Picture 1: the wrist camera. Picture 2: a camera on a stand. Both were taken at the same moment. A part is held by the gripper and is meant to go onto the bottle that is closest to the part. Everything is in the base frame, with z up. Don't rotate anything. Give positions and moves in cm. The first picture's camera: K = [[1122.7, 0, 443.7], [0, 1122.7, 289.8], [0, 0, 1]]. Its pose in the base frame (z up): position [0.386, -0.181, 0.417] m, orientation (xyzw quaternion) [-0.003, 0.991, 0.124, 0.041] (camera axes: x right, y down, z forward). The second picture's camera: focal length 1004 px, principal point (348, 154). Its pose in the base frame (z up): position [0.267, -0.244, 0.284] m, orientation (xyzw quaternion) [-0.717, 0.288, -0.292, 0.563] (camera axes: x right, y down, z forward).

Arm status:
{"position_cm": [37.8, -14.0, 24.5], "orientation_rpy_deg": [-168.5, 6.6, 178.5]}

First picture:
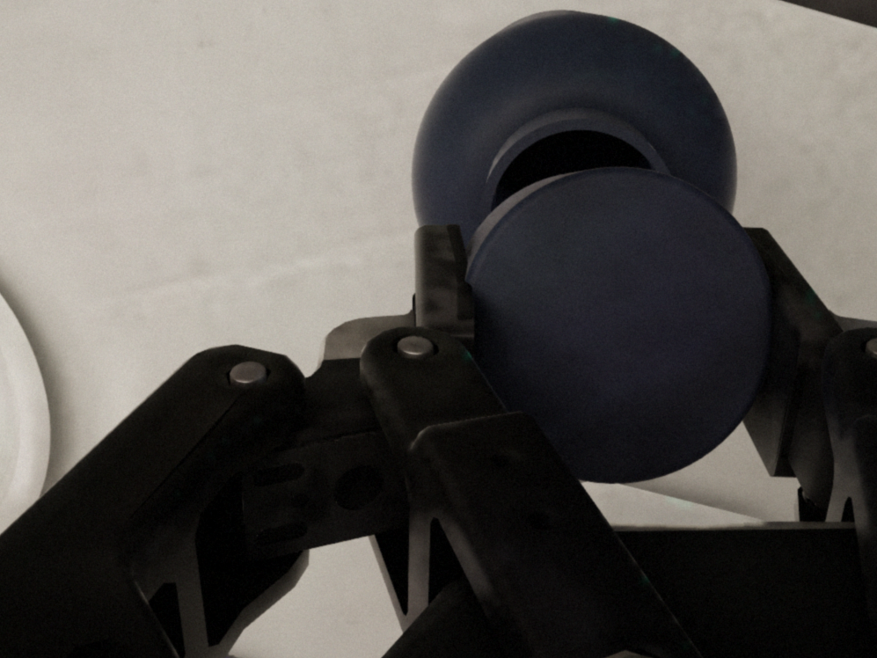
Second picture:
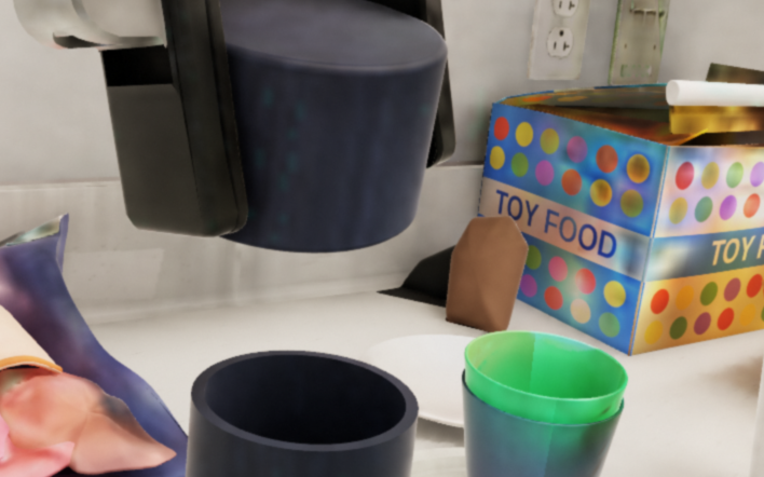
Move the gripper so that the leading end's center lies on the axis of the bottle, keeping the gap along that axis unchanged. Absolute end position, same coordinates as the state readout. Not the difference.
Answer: [37.8, -14.8, 24.5]

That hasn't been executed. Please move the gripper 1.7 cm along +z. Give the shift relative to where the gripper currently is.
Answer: [0.0, 0.0, 1.7]

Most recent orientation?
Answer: [-168.5, 6.6, 178.5]
